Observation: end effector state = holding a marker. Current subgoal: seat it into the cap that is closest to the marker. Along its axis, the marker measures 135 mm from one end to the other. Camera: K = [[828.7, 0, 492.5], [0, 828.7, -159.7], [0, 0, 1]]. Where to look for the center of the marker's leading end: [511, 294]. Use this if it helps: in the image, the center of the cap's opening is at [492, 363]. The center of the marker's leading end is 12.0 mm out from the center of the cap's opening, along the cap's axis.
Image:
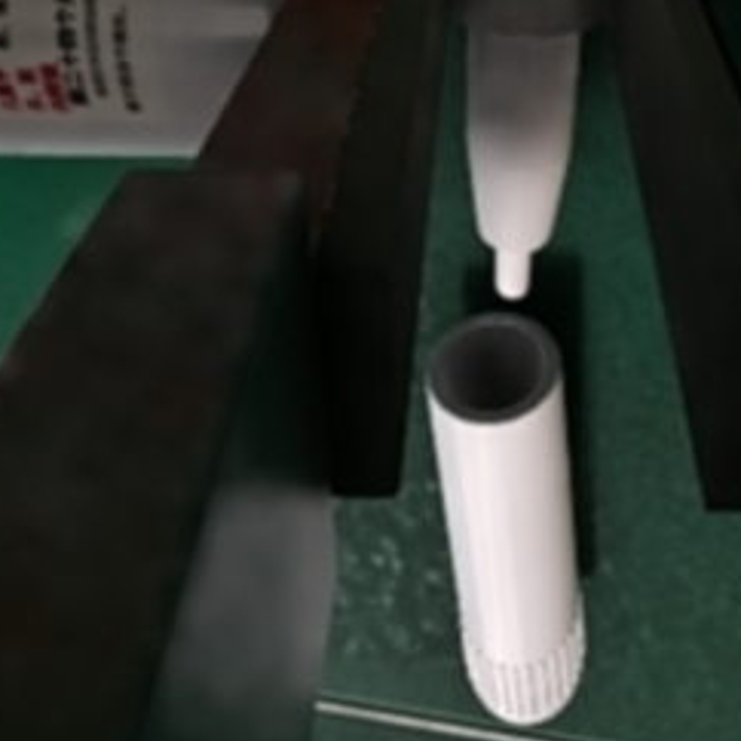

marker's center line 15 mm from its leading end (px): [517, 165]
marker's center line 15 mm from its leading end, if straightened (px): [498, 163]
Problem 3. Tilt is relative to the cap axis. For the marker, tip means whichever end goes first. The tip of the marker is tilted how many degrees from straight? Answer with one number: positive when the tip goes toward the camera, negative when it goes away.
-2°
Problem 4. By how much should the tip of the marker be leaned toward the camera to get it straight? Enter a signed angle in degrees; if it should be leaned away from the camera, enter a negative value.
2°
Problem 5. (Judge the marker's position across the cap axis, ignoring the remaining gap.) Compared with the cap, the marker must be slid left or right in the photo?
Left
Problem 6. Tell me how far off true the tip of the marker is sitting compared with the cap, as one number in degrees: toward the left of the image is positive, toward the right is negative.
7°
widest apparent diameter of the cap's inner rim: 103 px
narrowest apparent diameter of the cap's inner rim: 85 px
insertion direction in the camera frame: [0.09, 0.97, 0.22]
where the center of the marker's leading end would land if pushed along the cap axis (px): [522, 392]
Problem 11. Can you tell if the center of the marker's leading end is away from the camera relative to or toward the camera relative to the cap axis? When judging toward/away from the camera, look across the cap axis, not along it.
toward
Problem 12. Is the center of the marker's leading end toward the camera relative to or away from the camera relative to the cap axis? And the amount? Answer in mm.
4.1 mm toward
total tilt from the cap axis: 7°
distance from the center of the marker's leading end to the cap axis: 4.9 mm
